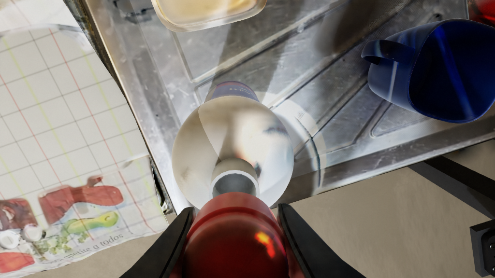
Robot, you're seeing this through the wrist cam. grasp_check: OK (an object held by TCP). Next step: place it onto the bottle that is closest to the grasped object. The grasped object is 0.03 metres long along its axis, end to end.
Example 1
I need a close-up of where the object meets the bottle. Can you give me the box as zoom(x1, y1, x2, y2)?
zoom(130, 108, 300, 278)
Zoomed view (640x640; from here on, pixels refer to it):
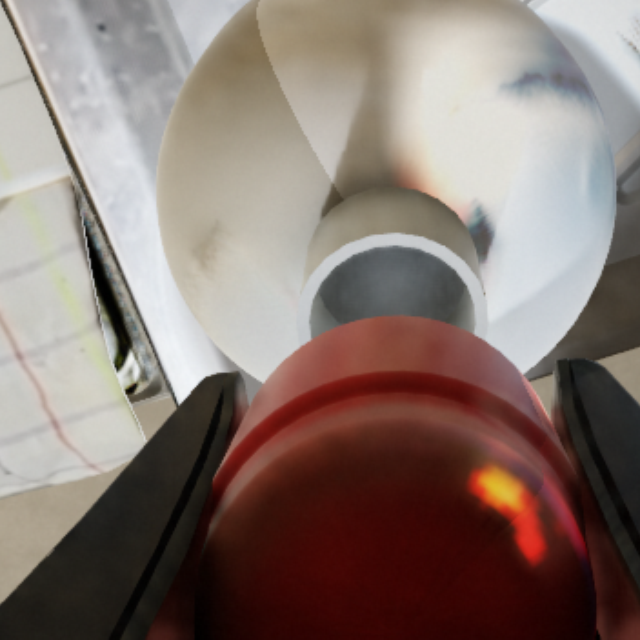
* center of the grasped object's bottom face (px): [396, 470]
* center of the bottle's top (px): [392, 322]
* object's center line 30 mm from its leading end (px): [396, 634]
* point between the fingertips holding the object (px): [394, 431]
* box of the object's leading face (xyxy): [236, 312, 554, 628]
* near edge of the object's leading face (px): [392, 312]
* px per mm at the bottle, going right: 8.6
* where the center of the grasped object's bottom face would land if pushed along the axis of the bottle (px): [392, 309]
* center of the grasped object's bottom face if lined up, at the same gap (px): [397, 488]
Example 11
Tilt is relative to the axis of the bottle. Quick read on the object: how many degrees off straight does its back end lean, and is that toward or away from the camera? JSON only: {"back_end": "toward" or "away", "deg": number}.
{"back_end": "toward", "deg": 15}
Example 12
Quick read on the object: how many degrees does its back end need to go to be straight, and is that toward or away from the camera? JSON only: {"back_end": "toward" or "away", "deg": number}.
{"back_end": "away", "deg": 15}
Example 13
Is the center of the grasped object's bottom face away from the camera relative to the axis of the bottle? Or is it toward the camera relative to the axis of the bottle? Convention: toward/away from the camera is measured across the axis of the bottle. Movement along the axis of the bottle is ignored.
toward
